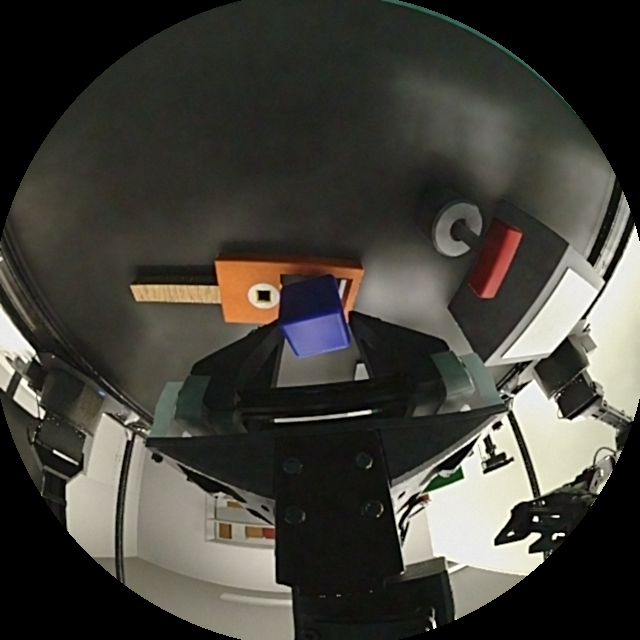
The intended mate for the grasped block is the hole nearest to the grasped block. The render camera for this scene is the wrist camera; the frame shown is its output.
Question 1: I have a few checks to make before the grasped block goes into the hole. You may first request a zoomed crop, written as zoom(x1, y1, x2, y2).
zoom(240, 230, 400, 390)
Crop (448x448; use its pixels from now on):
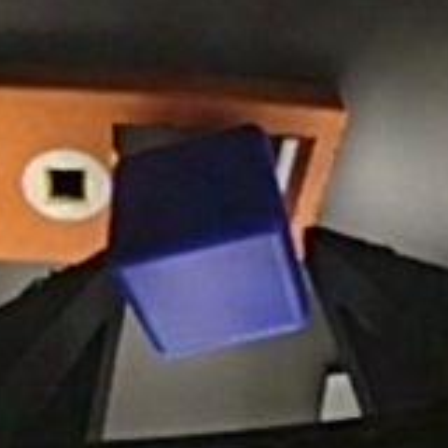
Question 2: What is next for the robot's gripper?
Turn the grasped block 22° clockwise, as seen from its tail end. Move the grasped block 5.8 mm away from the camera. Then slide it straight in.
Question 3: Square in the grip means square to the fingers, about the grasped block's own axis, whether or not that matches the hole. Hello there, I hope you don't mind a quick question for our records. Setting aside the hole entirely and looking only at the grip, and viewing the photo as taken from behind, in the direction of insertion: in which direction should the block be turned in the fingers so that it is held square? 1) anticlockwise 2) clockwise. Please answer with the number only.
2
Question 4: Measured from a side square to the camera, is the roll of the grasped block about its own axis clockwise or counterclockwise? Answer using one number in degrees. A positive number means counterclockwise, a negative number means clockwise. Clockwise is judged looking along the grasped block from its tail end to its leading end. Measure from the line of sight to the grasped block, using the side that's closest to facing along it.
11
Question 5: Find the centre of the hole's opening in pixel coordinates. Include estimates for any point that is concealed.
(205, 193)
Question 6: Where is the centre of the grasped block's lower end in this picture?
(203, 189)
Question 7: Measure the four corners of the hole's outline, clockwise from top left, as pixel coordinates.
(112, 122), (315, 137), (283, 253), (107, 245)
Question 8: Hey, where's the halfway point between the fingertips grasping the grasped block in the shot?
(213, 245)
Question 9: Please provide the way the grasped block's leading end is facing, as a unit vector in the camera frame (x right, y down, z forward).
[-0.09, -0.69, 0.72]
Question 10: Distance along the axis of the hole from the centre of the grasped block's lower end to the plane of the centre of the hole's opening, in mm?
5.2 mm
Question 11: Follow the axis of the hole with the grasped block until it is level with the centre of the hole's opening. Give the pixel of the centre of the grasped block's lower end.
(202, 178)
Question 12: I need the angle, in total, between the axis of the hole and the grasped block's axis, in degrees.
1°
